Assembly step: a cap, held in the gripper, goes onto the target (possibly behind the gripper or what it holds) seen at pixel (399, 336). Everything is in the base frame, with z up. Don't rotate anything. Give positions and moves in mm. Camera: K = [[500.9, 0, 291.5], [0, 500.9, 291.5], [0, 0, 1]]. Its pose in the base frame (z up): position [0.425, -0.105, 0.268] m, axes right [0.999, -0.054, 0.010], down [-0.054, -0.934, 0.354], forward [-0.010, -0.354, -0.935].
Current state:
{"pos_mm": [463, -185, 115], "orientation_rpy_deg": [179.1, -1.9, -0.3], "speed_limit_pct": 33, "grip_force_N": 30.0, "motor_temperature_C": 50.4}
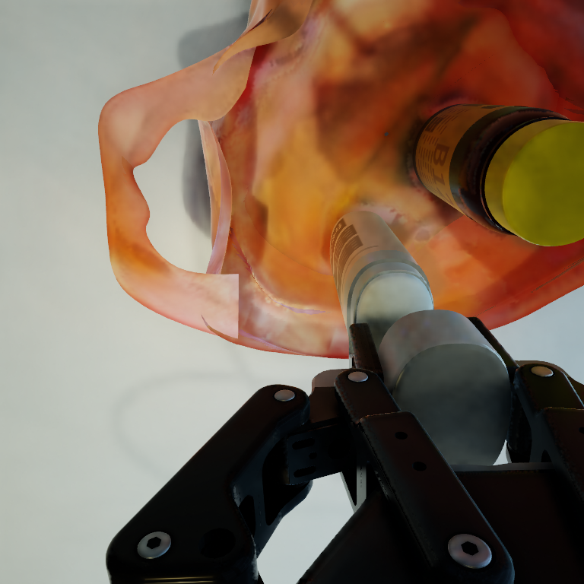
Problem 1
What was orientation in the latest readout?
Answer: [179.1, -1.9, -0.3]

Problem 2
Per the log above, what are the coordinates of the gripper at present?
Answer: [463, -185, 115]
